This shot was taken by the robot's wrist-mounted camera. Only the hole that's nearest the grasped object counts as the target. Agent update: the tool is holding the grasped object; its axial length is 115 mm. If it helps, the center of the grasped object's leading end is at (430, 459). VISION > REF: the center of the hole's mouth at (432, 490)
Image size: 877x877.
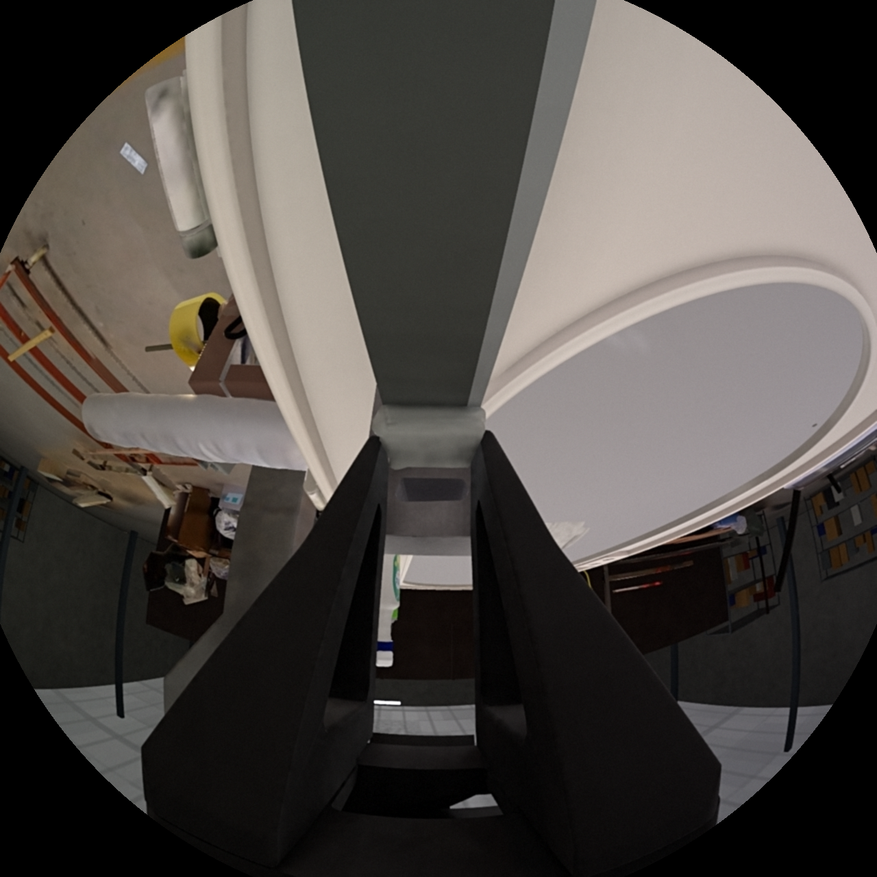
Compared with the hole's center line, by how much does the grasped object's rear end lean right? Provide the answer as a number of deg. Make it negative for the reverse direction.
1

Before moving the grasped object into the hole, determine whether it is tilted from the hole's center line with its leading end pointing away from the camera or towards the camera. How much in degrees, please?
10° away

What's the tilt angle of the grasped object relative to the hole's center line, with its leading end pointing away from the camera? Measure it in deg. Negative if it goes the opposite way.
10

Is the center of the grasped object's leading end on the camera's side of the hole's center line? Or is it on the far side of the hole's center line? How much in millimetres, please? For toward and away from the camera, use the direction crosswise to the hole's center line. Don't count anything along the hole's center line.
0 mm
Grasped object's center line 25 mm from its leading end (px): (431, 423)
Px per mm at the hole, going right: 3.0
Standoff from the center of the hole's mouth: 24 mm
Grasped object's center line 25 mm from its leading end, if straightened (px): (429, 404)
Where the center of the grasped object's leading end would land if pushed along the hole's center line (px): (431, 490)
